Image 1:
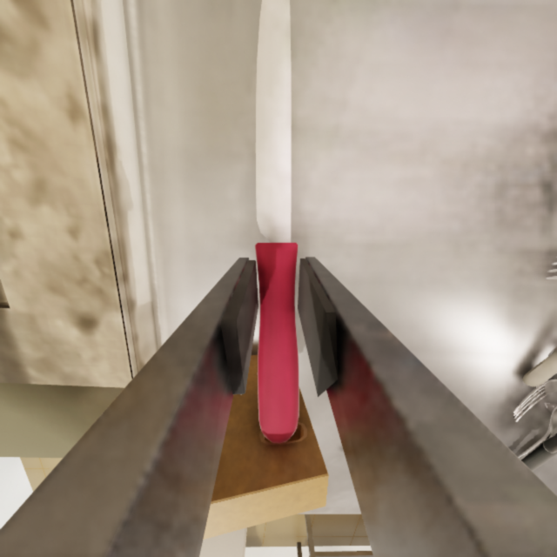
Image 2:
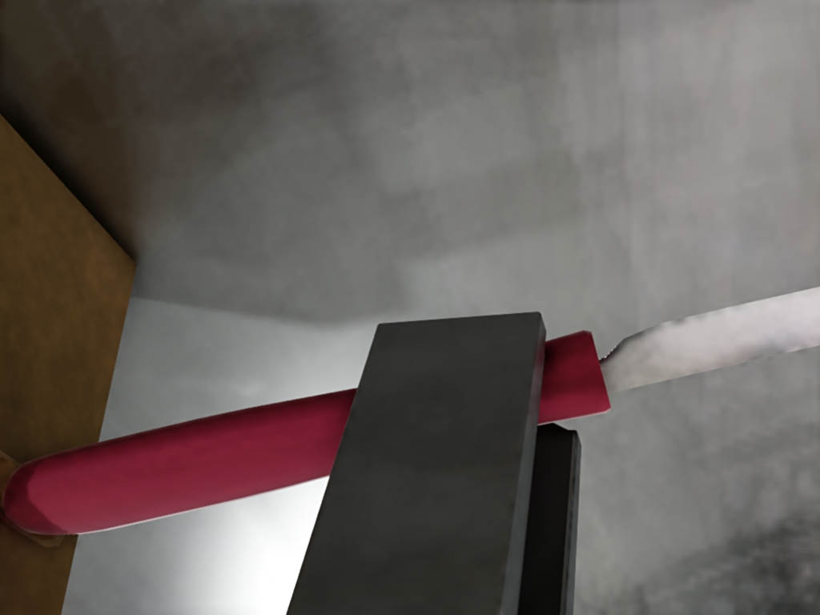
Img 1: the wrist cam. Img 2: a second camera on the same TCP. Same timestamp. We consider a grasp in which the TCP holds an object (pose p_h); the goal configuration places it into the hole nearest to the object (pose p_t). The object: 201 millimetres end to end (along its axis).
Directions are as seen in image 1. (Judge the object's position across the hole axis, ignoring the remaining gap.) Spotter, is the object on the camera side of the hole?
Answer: Yes
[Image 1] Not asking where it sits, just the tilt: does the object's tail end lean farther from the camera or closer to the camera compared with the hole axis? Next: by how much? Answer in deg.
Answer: 4° farther
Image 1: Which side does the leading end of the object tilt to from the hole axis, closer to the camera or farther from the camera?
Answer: Closer
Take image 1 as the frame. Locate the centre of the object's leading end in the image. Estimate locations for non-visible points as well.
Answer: [279, 438]
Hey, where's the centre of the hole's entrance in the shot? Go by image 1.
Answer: [283, 432]
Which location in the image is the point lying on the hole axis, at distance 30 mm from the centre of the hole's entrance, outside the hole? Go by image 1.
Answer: [283, 387]
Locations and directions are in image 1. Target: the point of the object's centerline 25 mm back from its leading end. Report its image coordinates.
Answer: [278, 397]
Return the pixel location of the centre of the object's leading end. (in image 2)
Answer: [11, 509]
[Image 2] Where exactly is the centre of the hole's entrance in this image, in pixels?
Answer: [22, 499]
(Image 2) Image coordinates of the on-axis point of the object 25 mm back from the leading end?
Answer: [145, 478]
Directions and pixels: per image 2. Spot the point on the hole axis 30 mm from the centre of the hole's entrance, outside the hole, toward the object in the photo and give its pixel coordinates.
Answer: [176, 473]
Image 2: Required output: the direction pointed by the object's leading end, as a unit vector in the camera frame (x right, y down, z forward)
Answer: [-0.95, 0.24, 0.19]
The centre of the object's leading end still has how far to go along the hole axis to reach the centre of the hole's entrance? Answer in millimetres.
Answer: 1.0 mm
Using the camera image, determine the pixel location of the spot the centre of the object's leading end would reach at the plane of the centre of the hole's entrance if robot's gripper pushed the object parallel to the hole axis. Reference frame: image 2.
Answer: [6, 510]
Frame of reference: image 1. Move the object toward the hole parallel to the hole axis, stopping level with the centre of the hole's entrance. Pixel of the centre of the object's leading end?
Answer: [279, 440]
